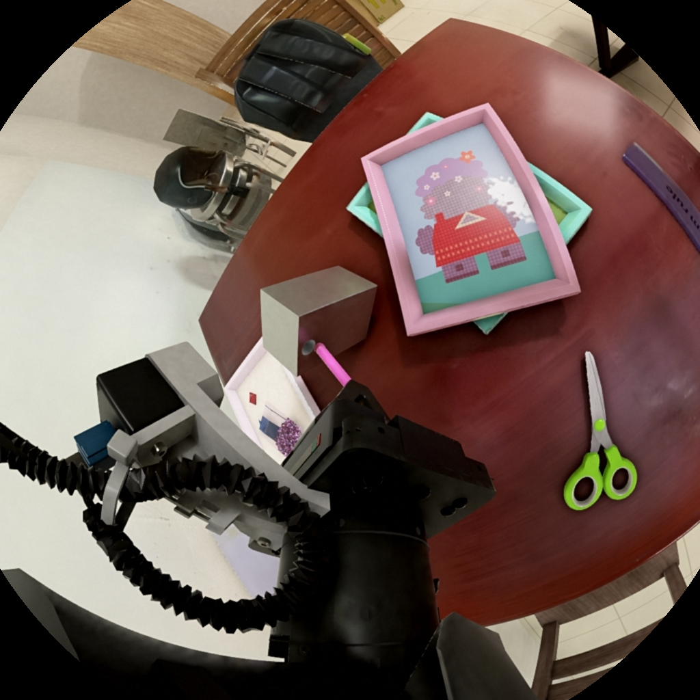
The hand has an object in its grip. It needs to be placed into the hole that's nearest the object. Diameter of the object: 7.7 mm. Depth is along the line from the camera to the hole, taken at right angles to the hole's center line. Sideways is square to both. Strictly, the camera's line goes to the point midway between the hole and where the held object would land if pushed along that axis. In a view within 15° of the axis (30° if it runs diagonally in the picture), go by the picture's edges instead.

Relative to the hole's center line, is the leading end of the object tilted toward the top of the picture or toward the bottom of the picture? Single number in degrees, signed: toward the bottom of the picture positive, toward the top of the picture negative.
-12
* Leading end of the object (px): (317, 345)
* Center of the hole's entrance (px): (308, 347)
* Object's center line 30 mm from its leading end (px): (341, 375)
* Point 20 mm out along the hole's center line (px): (326, 361)
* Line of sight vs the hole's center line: 55°

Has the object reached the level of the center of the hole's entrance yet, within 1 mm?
No
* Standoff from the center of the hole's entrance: 6.6 mm
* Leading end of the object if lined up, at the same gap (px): (314, 352)
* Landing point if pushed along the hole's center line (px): (311, 341)
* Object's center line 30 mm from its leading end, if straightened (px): (347, 368)
